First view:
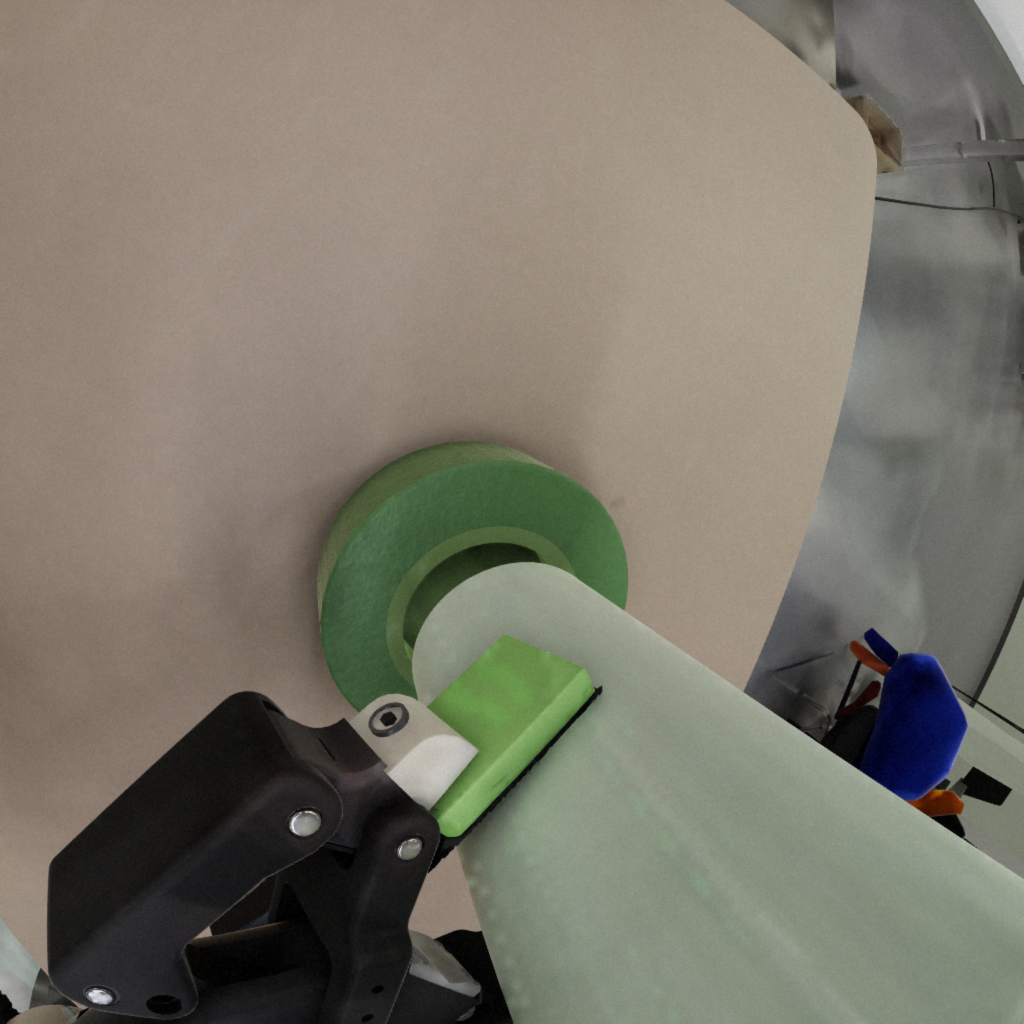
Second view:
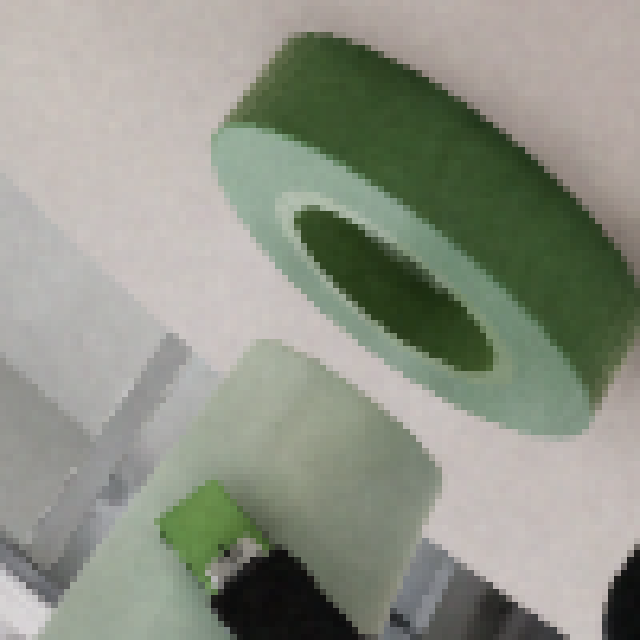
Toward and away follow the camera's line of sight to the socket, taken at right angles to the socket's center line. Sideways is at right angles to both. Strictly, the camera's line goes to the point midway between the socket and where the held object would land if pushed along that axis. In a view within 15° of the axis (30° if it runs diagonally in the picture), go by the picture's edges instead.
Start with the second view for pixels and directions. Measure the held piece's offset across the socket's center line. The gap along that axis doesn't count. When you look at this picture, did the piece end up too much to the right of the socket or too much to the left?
right
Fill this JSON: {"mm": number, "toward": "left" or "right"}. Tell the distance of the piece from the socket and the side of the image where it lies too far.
{"mm": 7.0, "toward": "right"}
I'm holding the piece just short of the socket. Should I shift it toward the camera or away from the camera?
I should shift it toward the camera.
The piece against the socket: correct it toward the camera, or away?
toward the camera
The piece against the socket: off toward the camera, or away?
away
